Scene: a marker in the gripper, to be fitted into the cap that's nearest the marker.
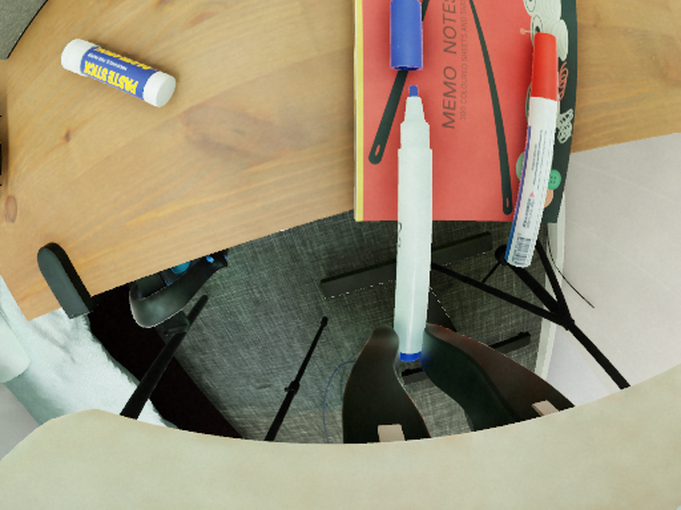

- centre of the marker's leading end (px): [413, 85]
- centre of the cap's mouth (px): [406, 68]
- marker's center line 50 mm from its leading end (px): [415, 198]
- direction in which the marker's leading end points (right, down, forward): [-0.01, -0.98, -0.20]
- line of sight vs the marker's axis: 70.7°
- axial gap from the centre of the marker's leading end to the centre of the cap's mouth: 9.2 mm
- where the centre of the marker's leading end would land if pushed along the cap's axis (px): [413, 65]
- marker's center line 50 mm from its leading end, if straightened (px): [409, 194]
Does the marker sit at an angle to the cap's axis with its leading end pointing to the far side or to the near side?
far side
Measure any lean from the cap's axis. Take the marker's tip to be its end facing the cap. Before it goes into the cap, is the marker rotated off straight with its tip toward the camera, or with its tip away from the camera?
It's rotated with its tip away from the camera.
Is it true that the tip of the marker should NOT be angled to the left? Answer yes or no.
yes
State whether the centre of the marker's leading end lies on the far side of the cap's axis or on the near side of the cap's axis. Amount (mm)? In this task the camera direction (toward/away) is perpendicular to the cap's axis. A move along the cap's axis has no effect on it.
Hard to tell from this view: somewhere between 18.0 mm to the near side and 1.0 mm to the far side. A closer look or another angle would help.
